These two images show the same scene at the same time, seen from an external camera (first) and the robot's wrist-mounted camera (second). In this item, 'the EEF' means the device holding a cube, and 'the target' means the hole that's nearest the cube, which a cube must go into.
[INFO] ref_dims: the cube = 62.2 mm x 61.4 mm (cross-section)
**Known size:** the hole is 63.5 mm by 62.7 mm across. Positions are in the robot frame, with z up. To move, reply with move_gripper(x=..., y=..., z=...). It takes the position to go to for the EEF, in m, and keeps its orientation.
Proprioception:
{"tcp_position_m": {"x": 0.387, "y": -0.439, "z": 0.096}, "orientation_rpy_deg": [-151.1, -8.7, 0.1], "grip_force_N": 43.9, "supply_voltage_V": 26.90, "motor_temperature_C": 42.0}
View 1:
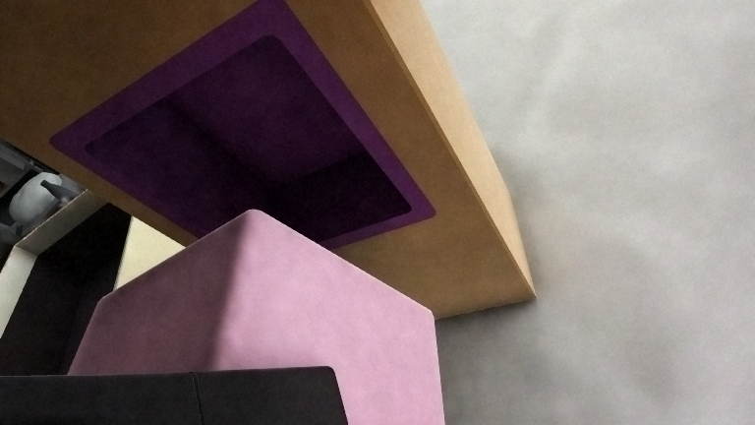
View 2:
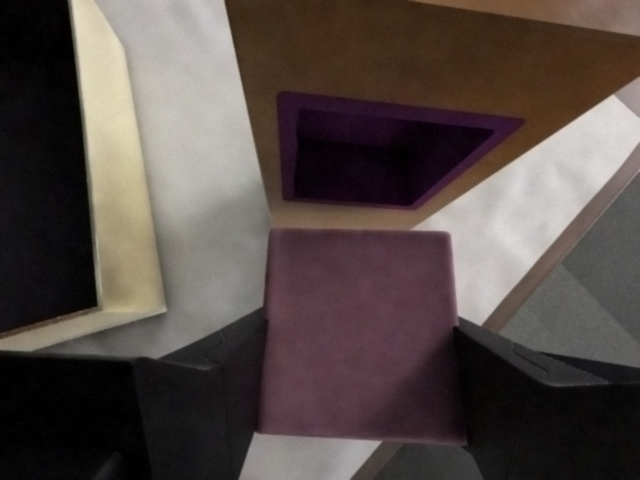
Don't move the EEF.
move_gripper(x=0.387, y=-0.439, z=0.096)
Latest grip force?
43.9 N
